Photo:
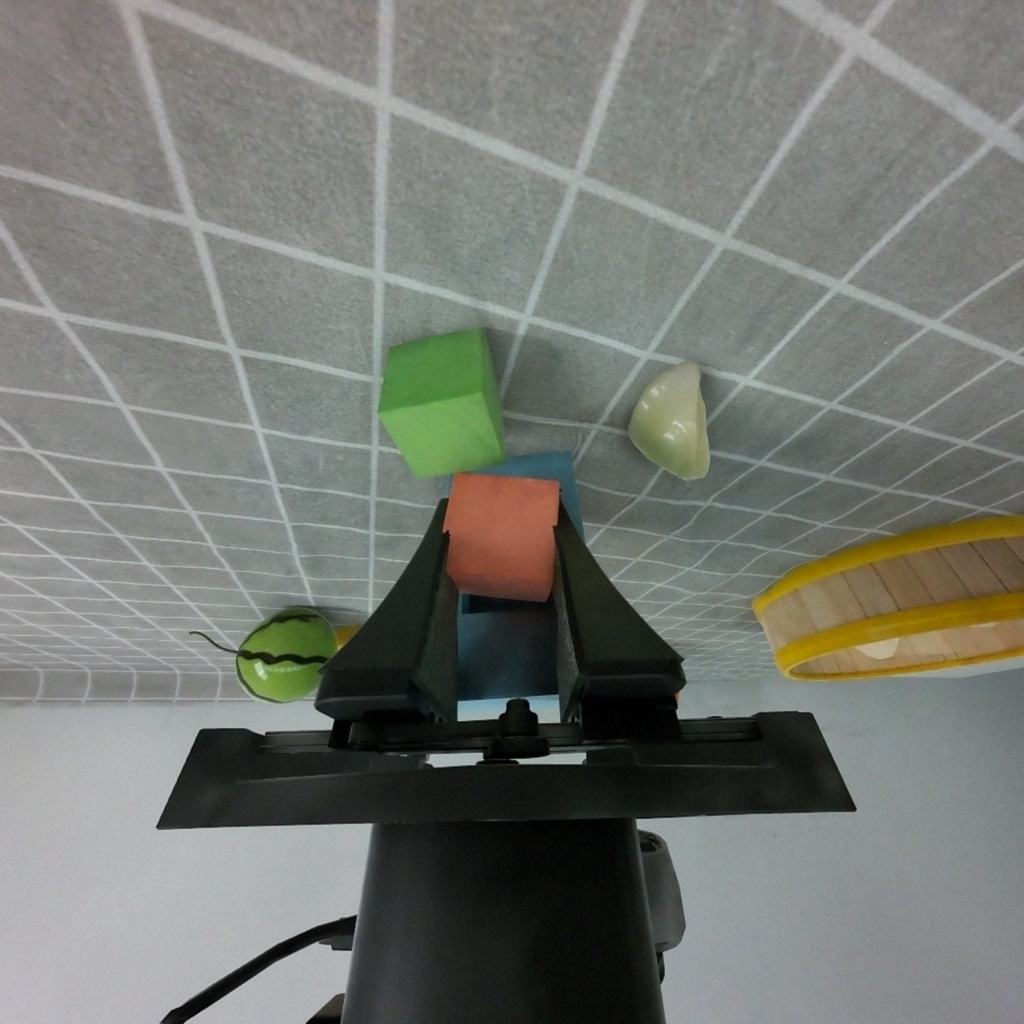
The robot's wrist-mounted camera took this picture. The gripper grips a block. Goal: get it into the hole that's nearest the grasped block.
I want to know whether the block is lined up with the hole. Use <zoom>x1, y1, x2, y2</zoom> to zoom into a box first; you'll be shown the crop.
<zoom>350, 490, 580, 720</zoom>
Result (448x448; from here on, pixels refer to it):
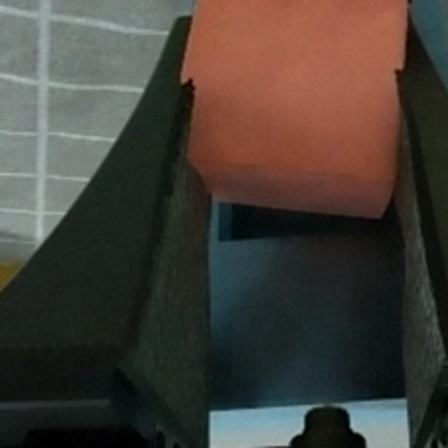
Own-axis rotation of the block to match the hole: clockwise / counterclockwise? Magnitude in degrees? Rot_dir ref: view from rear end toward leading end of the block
Counterclockwise, 9°
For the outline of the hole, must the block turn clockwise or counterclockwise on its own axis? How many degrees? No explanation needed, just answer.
Counterclockwise, 9°
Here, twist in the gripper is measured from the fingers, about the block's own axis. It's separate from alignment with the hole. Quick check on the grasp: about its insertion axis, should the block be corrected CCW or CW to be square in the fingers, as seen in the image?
CCW
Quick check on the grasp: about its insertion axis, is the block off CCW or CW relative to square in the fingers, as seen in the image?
CW
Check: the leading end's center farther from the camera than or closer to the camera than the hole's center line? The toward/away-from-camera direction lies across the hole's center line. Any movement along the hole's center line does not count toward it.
Farther
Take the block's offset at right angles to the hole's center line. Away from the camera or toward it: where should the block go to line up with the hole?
Toward it
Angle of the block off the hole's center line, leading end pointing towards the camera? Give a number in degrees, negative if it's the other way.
-12
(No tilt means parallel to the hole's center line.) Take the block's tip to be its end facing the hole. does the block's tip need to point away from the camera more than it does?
no
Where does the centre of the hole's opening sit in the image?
[307, 150]
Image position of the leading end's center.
[301, 126]
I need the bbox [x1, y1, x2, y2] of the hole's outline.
[217, 66, 406, 244]
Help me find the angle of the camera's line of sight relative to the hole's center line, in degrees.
27°
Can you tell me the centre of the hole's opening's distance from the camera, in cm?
15.6 cm
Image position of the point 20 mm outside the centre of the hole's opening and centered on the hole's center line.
[289, 105]
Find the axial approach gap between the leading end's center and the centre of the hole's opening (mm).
6.0 mm
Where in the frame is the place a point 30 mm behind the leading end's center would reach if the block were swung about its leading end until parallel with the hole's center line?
[270, 47]
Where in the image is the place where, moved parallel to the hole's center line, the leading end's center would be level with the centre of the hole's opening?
[306, 139]
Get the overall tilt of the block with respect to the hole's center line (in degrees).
13°
